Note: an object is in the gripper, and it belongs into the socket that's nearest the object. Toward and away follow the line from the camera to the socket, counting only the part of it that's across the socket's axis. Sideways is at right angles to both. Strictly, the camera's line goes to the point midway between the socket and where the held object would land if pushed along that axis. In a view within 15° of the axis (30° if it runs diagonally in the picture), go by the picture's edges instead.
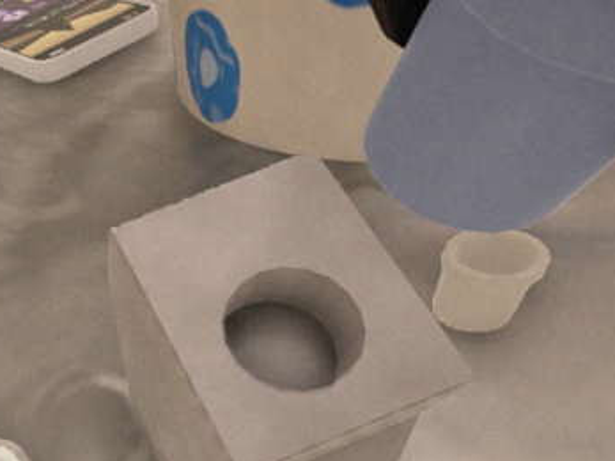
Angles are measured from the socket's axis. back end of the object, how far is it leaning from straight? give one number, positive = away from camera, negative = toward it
+6.4°

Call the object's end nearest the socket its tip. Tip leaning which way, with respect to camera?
Toward the camera.

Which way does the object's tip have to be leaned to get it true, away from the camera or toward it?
Away

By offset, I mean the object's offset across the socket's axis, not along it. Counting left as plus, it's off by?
-3.6 mm

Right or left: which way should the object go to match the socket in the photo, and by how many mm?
Left, 3.6 mm
